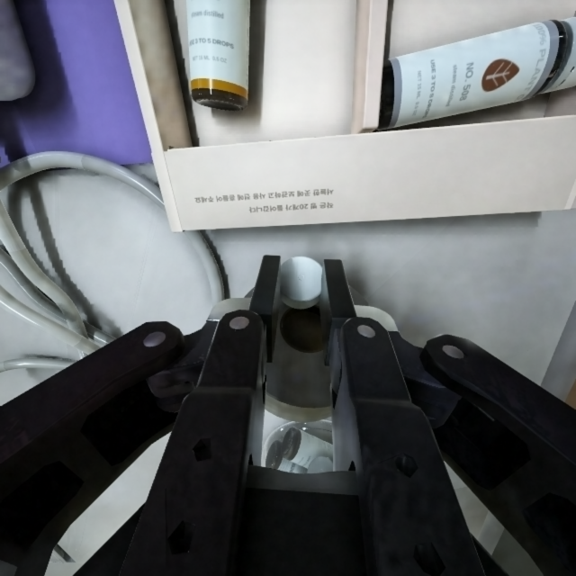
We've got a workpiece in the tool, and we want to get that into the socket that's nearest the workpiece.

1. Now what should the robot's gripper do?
Tilt the workpiece's tail end 15° away from the camera, pivoting on its leading end. Shift the workpiece 6.9 mm right and 11.5 mm toward the camera. Then slide it straight in.
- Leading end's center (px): [300, 286]
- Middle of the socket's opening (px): [307, 326]
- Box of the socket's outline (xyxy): [282, 305, 333, 350]
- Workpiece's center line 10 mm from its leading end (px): [301, 277]
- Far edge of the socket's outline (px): [311, 305]
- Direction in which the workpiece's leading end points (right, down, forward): [0.00, 0.39, 0.92]
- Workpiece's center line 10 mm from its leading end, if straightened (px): [302, 272]
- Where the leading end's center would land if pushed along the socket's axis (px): [297, 304]
